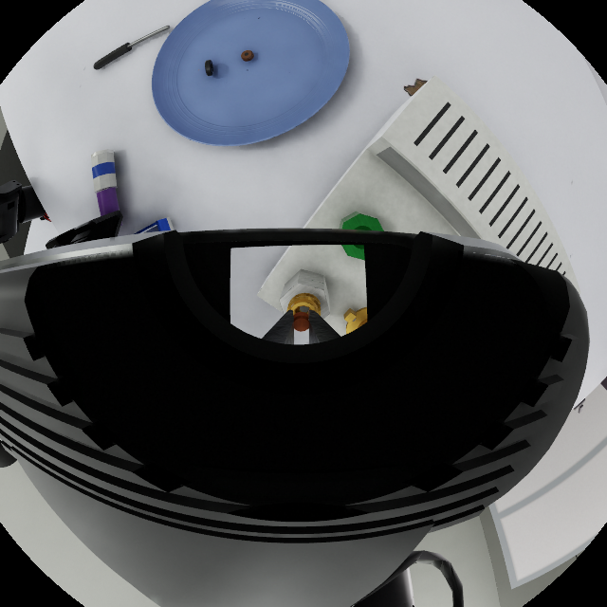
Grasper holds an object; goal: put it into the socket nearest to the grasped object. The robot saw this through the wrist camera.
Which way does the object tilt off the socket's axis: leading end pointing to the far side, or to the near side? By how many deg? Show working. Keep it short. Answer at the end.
Leading end at [301, 318]
10 mm back along its center line: [301, 327]
If it were straight, that would be at [299, 326]
The difference has a component of 0.9 px to the far side
At about 1.41 px/mm, that's 0.9 / 1.41 = 0.6 mm
Its rear end leans asin(0.6 / 10) = 3° that way, so its leading end points to the near side
=> Near side, 3°
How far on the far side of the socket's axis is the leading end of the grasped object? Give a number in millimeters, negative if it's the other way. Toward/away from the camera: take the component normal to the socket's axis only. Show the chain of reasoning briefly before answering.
Leading end at [301, 318], socket at [303, 315]
Gap along the axis ≈ 12.4 mm
Pushed straight in, it lands at [302, 310]
Its miss has a component of 4.9 px to the near side
Scale that way ≈ 1.29 px/mm
Offset = 4.9 / 1.29 = 3.8 mm
=> -3.8
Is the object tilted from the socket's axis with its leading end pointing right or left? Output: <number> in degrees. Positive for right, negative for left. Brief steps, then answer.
Leading end at [301, 318]
10 mm back along its center line: [301, 327]
If it were straight, that would be at [299, 326]
The difference has a component of 1.6 px right
At about 1.65 px/mm, that's 1.6 / 1.65 = 1.0 mm
Its rear end leans asin(1.0 / 10) = 6° that way, so its leading end points left
=> -6
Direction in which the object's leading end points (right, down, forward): [-0.02, -0.50, 0.87]
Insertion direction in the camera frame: [0.07, -0.43, 0.90]
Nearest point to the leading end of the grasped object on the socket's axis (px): [302, 324]
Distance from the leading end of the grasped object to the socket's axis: 4.0 mm
